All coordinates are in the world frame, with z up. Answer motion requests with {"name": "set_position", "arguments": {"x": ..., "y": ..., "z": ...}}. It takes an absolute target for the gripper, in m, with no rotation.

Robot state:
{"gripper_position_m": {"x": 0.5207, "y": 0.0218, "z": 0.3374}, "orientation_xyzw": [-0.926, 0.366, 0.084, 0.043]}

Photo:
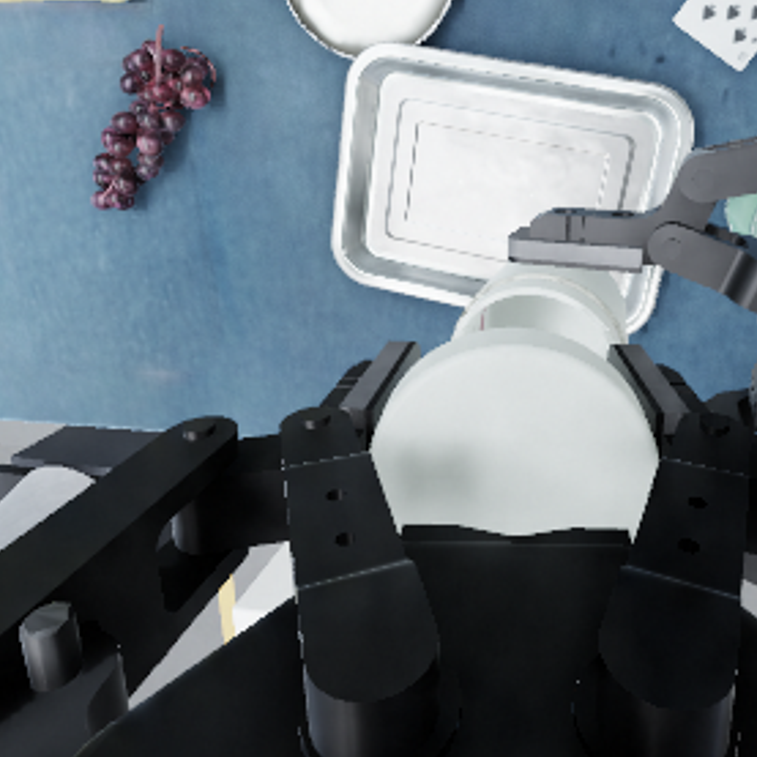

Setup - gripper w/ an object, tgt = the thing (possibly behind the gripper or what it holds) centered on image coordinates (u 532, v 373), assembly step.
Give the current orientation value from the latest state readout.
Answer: [-0.926, 0.366, 0.084, 0.043]
